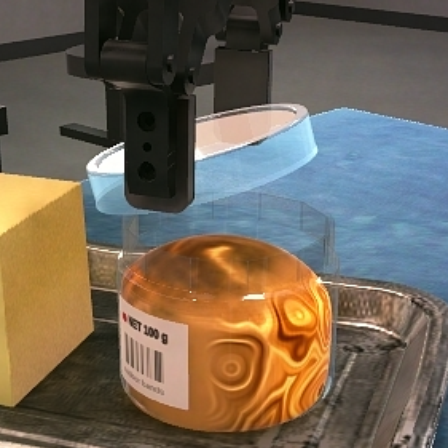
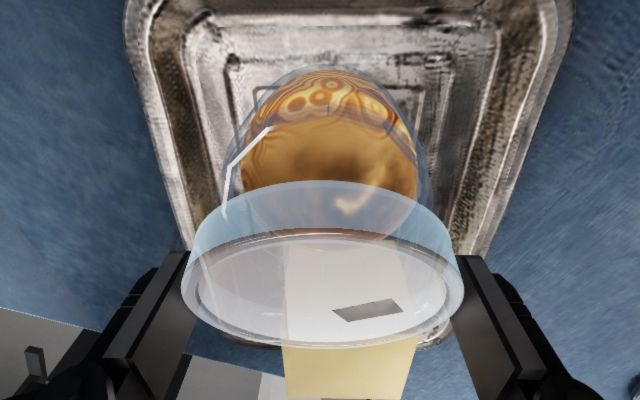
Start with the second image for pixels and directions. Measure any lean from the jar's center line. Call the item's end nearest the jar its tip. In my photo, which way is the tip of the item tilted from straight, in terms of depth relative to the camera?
Toward the camera
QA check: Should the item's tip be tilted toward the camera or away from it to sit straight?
The tip should be tilted 15.0° away from the camera.
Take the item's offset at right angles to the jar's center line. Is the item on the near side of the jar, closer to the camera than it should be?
No
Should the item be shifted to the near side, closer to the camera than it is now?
Yes
